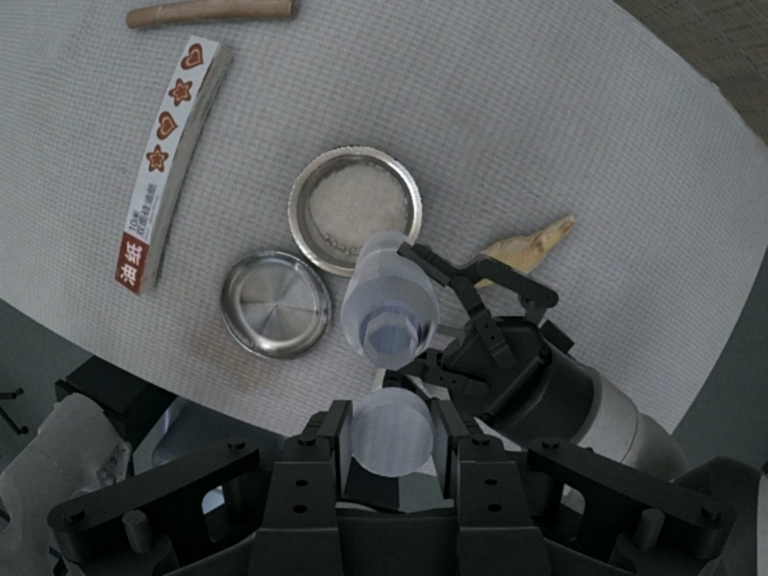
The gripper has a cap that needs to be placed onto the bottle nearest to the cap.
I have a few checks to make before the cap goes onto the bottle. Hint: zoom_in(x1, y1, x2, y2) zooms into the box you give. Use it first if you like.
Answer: zoom_in(270, 280, 480, 490)
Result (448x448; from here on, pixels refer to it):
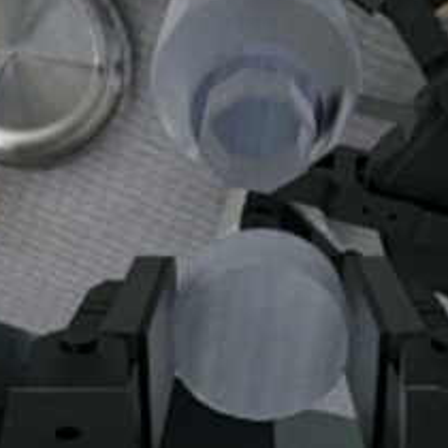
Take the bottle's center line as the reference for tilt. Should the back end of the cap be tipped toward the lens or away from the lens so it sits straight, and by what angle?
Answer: Away from the lens, 17°
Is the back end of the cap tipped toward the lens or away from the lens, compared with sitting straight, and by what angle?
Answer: Toward the lens, 17°
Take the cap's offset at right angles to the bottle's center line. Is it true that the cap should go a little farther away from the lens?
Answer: No
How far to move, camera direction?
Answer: 15 mm toward the camera.
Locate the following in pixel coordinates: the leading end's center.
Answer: (260, 308)
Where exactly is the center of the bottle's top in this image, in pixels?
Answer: (257, 143)
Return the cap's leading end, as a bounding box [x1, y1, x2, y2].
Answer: [176, 229, 344, 381]
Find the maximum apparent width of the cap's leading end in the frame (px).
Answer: 168 px
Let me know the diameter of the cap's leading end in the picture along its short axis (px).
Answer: 152 px
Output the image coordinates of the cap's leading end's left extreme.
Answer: (176, 309)
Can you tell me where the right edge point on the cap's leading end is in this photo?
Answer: (344, 304)
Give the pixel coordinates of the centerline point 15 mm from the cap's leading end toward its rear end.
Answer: (260, 340)
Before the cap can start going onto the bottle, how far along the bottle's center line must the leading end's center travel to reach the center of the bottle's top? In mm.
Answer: 38 mm
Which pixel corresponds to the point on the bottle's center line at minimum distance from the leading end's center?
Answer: (260, 241)
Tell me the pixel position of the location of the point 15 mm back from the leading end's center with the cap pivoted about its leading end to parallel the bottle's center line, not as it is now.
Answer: (261, 361)
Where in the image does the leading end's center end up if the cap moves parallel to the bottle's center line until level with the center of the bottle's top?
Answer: (257, 203)
